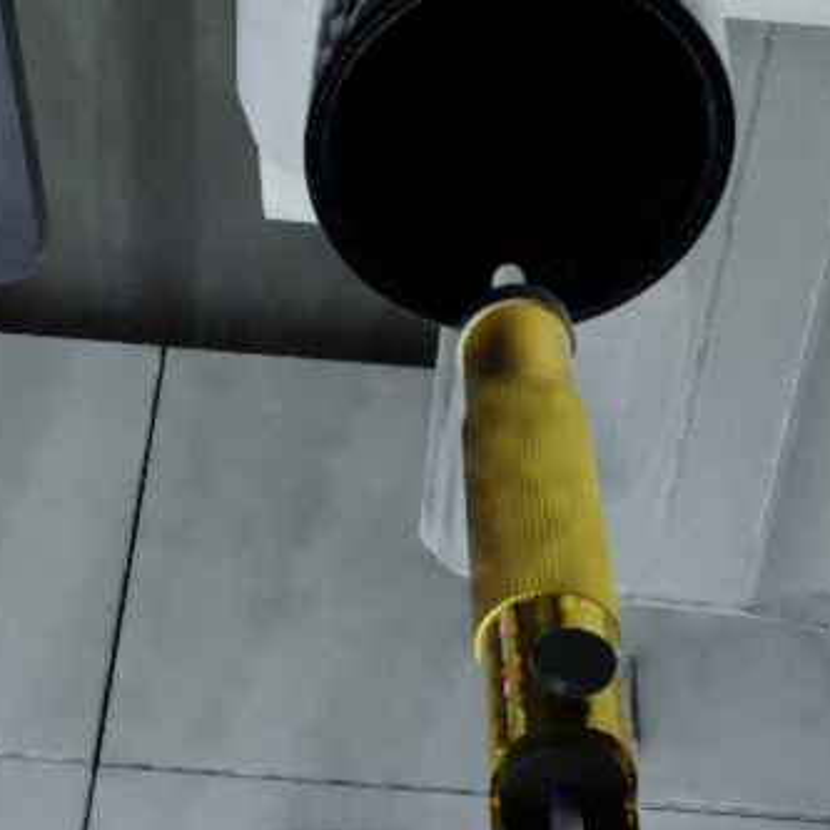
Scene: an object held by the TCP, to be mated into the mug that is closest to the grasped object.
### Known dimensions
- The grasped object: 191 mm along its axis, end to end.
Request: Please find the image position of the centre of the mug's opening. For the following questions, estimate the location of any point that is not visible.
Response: (515, 167)
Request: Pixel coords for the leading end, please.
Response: (508, 277)
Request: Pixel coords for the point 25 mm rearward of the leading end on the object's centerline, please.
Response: (516, 355)
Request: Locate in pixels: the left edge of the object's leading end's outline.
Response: (492, 278)
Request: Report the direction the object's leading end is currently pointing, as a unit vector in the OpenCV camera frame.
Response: [0.03, -0.75, 0.66]
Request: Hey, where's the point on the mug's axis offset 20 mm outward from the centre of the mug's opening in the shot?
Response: (515, 229)
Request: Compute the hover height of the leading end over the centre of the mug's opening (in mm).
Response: 53.1
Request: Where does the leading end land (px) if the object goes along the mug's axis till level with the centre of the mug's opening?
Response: (508, 103)
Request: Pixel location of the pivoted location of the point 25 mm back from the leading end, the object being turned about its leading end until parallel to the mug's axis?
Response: (507, 372)
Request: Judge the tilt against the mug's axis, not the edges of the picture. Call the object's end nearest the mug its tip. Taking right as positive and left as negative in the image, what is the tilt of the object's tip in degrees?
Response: -3°
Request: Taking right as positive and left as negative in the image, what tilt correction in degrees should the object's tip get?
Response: 3°
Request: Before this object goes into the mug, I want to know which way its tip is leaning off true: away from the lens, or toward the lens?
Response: Away from the lens
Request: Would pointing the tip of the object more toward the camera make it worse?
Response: No
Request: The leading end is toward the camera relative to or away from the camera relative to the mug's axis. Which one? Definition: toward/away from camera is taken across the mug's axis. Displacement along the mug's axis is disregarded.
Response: toward
